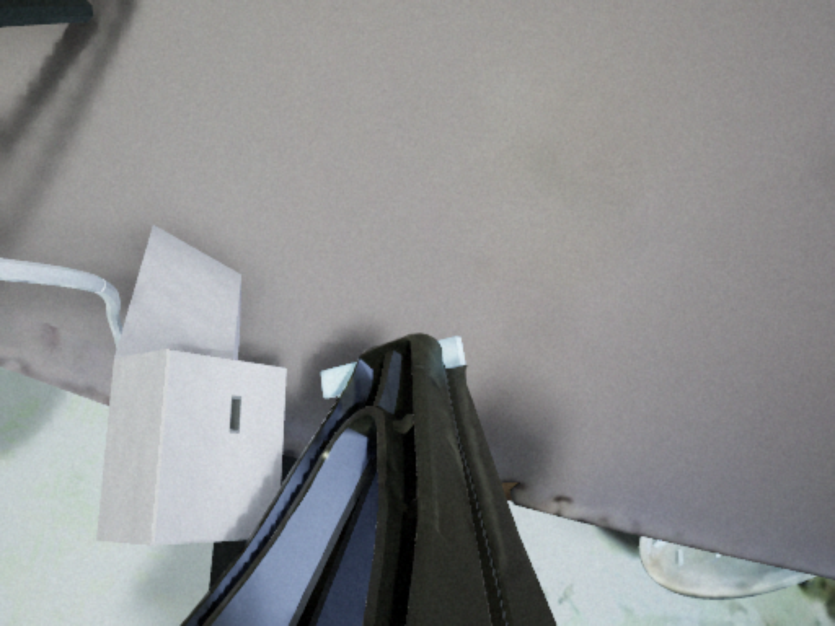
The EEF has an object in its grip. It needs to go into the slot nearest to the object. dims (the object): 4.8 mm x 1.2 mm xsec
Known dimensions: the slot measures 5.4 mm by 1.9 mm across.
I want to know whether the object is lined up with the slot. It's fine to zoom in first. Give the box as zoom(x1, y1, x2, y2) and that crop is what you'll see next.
zoom(180, 280, 400, 500)
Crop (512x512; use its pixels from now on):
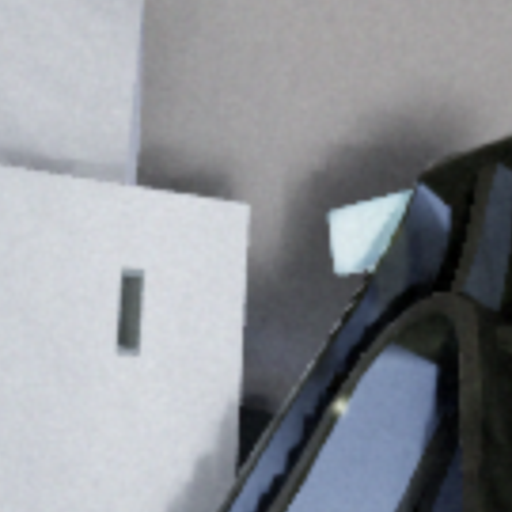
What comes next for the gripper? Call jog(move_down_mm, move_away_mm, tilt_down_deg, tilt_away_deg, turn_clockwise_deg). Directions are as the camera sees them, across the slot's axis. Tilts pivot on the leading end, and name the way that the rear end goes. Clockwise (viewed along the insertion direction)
jog(3.6, -8.4, 5, 4, 4)
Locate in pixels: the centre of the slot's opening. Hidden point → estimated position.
[130, 311]
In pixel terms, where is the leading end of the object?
[336, 243]
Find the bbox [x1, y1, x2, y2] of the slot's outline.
[118, 274, 142, 348]
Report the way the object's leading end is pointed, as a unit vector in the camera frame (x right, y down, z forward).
[-0.72, 0.23, 0.66]
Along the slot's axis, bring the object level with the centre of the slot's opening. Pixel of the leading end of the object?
[213, 256]
